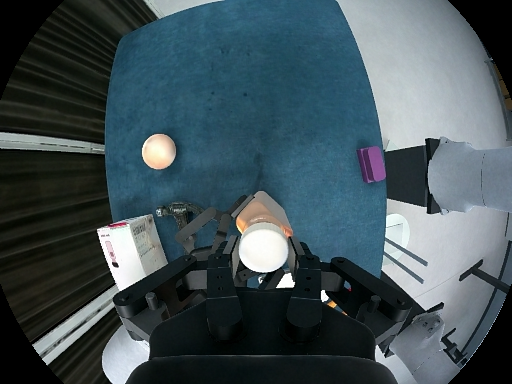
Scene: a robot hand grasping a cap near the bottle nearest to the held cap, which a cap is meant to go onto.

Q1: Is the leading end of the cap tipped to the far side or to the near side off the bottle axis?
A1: Near side

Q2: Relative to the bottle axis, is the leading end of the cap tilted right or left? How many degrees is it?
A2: Left, 2°

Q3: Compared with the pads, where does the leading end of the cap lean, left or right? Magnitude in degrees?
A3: 0°

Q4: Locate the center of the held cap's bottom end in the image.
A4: [263, 243]

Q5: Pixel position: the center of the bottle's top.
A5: [263, 239]

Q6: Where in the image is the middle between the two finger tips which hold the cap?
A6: [263, 249]

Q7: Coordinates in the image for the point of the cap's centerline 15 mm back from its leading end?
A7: [263, 252]

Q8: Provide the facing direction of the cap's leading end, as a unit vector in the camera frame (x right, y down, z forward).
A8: [0.04, -0.23, 0.97]

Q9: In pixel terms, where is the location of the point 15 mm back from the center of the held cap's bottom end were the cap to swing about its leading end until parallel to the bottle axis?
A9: [263, 250]

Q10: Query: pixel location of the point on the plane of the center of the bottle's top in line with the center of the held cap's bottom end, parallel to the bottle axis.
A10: [264, 239]
